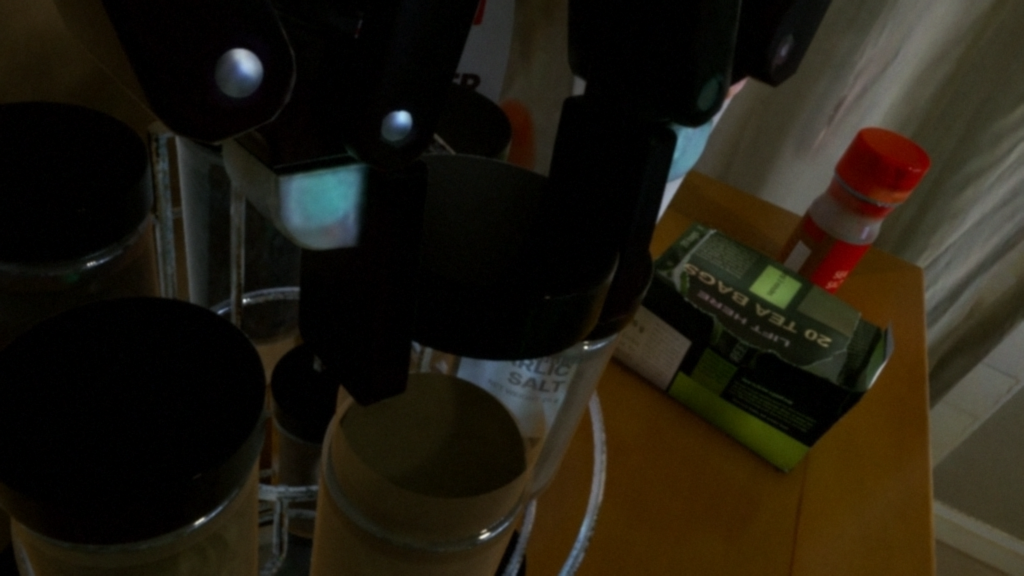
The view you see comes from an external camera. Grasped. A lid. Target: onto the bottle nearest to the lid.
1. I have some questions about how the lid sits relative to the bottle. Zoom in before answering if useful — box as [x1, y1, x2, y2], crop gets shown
[230, 66, 740, 576]
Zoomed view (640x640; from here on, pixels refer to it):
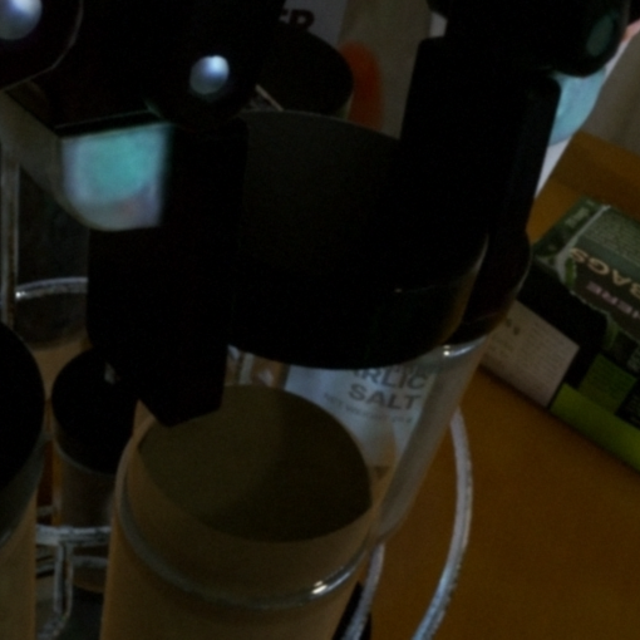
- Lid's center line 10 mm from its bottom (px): [320, 201]
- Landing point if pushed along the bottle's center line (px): [261, 433]
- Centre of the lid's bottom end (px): [306, 263]
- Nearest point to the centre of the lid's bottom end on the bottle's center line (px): [302, 302]
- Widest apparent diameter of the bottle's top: 235 px
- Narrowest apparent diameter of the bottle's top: 194 px
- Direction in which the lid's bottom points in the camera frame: [-0.22, 0.81, 0.55]
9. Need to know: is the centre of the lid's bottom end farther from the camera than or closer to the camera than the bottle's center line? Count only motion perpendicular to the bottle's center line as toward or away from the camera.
Farther
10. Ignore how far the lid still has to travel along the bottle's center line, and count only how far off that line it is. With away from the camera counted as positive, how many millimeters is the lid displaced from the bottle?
7.7 mm
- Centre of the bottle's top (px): [256, 472]
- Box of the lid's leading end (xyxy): [139, 179, 463, 372]
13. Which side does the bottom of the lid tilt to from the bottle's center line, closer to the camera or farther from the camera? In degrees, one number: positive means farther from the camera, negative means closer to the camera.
-7.7
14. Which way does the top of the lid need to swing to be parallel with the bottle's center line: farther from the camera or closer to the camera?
Closer
